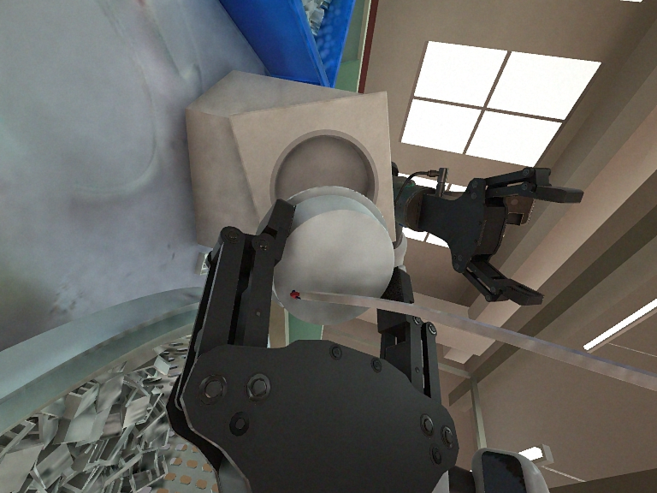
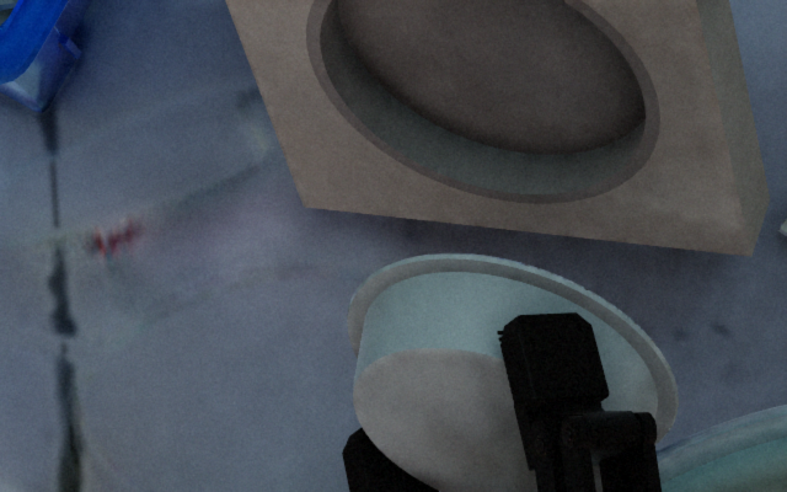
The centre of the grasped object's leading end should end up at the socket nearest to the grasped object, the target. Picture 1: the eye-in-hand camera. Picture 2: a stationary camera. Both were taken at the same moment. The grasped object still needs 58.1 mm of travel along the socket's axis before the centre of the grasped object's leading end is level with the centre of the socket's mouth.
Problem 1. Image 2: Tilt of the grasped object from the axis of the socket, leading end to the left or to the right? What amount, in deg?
Left, 1°
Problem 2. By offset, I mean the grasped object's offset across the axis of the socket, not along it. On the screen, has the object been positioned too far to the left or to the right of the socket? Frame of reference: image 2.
It has been positioned too far to the right.
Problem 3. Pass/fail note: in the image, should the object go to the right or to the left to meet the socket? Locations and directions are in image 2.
To the left
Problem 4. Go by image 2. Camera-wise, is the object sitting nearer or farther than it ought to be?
farther
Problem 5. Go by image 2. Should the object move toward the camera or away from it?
toward
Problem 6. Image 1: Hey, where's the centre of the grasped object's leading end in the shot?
(326, 255)
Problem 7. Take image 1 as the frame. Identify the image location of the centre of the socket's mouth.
(327, 191)
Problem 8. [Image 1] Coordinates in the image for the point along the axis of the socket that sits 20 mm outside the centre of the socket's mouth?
(336, 196)
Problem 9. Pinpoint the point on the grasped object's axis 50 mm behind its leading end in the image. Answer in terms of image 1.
(364, 309)
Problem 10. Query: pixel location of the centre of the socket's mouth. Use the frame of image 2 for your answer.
(480, 82)
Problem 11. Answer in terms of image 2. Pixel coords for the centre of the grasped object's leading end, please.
(512, 358)
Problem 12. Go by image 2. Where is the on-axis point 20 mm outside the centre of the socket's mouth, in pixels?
(453, 148)
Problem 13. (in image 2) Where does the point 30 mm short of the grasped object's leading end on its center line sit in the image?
(472, 472)
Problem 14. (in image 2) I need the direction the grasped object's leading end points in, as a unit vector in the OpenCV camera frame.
[0.30, -0.77, 0.56]
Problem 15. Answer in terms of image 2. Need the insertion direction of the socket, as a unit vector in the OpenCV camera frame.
[0.32, -0.76, 0.57]
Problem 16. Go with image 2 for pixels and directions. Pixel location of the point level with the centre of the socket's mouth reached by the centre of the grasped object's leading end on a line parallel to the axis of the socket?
(588, 157)
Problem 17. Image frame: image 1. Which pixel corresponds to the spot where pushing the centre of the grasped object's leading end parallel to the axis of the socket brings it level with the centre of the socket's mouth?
(304, 226)
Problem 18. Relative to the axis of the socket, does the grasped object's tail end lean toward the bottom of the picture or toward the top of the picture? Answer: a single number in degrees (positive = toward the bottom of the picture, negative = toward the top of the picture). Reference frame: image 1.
1
